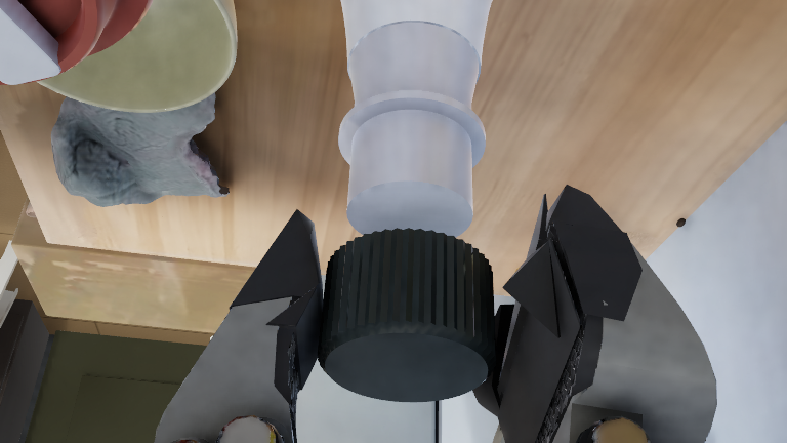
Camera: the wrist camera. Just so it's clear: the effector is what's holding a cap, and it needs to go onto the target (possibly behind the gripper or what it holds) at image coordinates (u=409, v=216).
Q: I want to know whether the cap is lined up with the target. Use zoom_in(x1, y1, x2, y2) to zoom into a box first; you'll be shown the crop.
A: zoom_in(240, 50, 600, 410)
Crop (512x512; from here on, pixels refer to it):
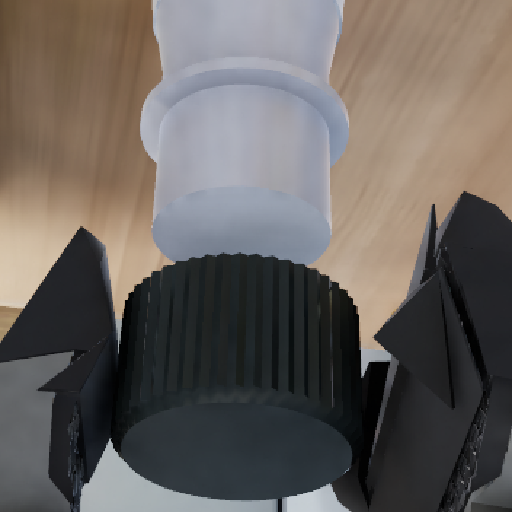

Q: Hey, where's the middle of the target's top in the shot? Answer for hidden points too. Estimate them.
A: (241, 236)

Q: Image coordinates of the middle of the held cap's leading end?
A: (240, 320)

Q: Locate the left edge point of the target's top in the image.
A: (151, 233)

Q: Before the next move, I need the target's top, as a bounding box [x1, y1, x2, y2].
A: [151, 185, 331, 279]

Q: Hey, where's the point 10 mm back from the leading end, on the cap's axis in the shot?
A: (238, 386)

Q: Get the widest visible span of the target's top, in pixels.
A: 180

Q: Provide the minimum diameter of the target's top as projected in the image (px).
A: 94

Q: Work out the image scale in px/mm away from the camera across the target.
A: 3.6

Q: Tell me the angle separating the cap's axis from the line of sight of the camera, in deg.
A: 59

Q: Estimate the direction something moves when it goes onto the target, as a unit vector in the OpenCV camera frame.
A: [0.04, -0.86, 0.51]

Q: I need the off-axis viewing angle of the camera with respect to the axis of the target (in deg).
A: 59

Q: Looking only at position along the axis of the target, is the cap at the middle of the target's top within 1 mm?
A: no

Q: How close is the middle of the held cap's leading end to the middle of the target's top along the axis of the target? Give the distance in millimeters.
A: 16 mm

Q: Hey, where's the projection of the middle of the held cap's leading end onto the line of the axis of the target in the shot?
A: (238, 337)

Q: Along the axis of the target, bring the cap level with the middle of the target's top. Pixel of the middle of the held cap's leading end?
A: (243, 217)

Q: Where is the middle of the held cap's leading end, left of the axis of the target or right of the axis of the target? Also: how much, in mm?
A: 0 mm

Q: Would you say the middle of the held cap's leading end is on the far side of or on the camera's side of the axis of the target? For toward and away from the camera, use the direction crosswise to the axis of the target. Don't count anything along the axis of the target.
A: camera's side

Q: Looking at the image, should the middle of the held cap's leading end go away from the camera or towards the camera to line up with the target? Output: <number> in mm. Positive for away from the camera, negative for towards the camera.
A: 5

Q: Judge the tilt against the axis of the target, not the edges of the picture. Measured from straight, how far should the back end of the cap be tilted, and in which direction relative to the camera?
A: 4°, away from the camera

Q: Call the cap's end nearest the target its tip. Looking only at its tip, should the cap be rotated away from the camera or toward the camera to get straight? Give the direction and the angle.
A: Toward the camera, 4°

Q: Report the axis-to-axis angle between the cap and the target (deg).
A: 5
